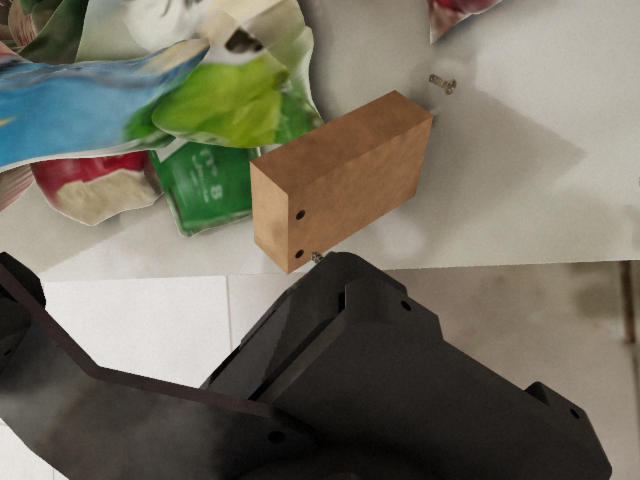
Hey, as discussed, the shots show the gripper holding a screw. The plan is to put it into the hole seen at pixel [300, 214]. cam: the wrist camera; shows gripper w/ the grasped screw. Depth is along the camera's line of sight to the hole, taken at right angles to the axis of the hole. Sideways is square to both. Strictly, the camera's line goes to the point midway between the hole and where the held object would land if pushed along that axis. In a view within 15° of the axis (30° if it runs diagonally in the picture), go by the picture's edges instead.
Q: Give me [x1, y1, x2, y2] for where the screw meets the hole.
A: [210, 180, 330, 300]
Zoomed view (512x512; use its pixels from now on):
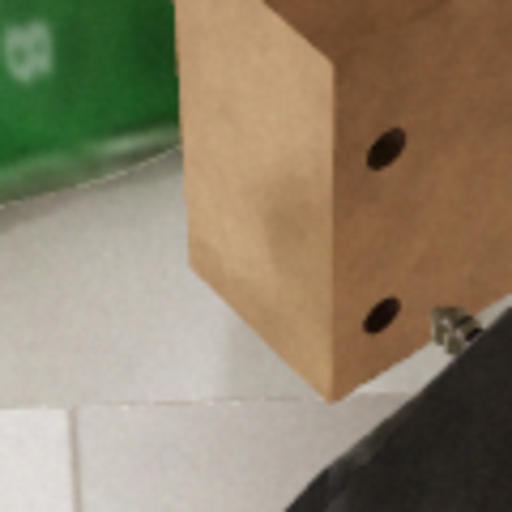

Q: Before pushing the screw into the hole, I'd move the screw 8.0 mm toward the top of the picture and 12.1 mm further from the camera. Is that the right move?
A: Not yet. Swing the screw's back end 3° nearer to the camera, pivoting on its leading end. Then make that move, and guide it straight in.
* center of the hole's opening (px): [386, 149]
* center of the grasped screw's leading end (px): [435, 311]
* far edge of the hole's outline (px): [396, 158]
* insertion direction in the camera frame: [-0.65, -0.59, 0.49]
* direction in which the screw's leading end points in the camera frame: [-0.68, -0.59, 0.43]
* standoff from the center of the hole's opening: 22.4 mm
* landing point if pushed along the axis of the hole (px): [277, 164]
